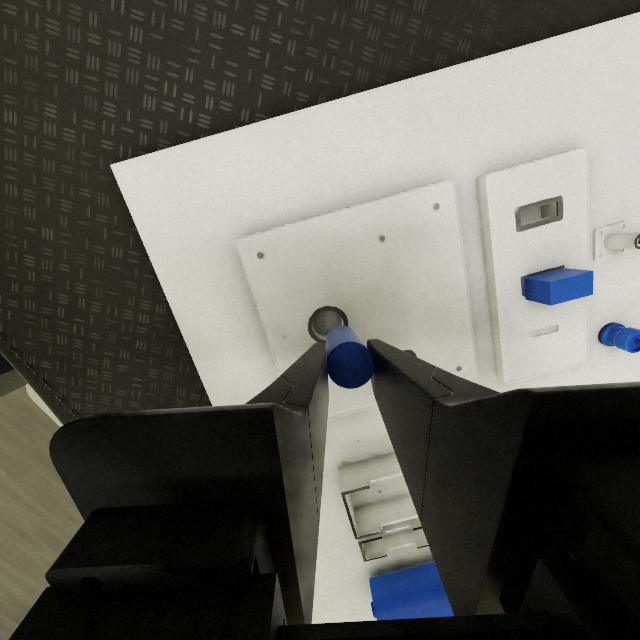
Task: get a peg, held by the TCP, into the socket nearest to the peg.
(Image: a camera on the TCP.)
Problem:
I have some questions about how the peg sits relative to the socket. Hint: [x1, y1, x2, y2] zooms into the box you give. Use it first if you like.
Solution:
[260, 260, 430, 430]
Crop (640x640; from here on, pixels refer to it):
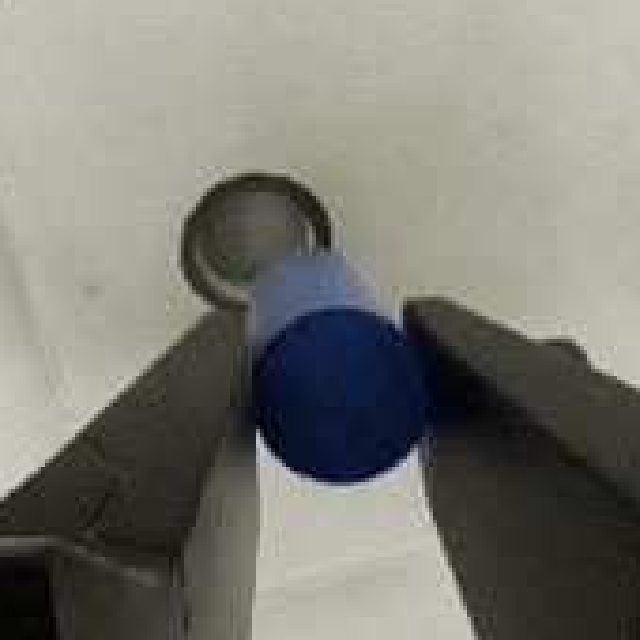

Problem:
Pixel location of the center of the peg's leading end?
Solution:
(307, 304)

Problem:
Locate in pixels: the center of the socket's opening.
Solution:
(256, 248)

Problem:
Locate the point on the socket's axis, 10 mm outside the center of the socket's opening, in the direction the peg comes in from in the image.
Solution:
(262, 269)

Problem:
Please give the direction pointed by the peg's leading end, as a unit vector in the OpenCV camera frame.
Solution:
[0.02, -0.09, 1.00]

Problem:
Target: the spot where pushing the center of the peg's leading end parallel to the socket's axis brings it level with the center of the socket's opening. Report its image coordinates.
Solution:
(299, 283)

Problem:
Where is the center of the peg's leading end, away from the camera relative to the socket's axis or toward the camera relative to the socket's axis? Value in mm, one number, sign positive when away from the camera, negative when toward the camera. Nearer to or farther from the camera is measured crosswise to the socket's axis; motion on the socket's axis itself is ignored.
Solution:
+7.1

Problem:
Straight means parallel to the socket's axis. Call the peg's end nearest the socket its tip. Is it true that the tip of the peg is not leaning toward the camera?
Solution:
Yes

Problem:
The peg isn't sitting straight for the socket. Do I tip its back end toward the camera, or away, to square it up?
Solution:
Away
